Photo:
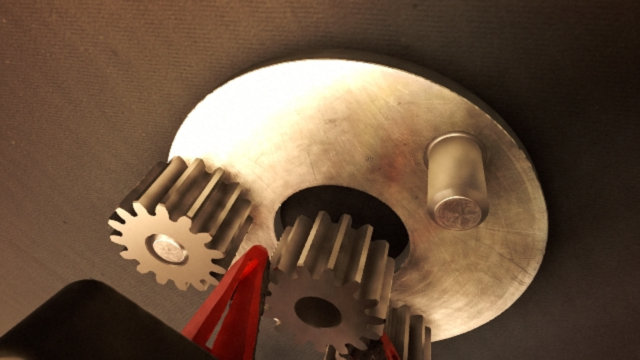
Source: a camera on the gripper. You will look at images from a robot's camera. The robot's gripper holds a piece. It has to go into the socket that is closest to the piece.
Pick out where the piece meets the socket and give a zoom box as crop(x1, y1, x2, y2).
crop(220, 80, 500, 360)
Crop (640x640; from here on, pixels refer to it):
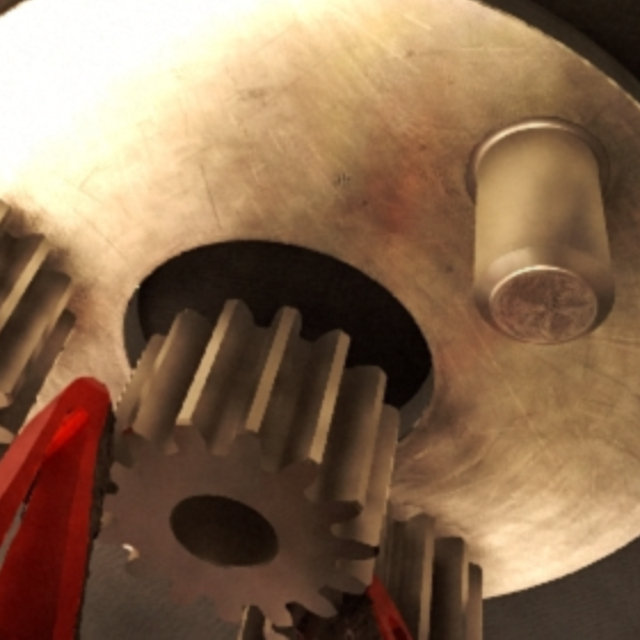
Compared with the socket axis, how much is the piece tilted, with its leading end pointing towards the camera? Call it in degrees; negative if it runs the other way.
-3
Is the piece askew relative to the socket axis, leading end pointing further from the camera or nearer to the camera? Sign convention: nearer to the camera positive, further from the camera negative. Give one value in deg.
-3
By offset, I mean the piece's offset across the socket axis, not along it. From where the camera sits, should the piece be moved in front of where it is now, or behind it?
in front
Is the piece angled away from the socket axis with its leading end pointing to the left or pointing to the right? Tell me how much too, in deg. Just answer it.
2° right
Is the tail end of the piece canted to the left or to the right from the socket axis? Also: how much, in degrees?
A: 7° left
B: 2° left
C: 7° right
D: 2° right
B
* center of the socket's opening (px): (273, 364)
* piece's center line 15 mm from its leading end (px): (242, 474)
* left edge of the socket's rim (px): (123, 324)
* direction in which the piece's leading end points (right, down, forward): [0.26, -0.55, 0.79]
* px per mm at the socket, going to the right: 6.2
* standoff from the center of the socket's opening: 5.5 mm
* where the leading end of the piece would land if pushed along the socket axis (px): (271, 378)
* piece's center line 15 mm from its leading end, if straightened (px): (246, 478)
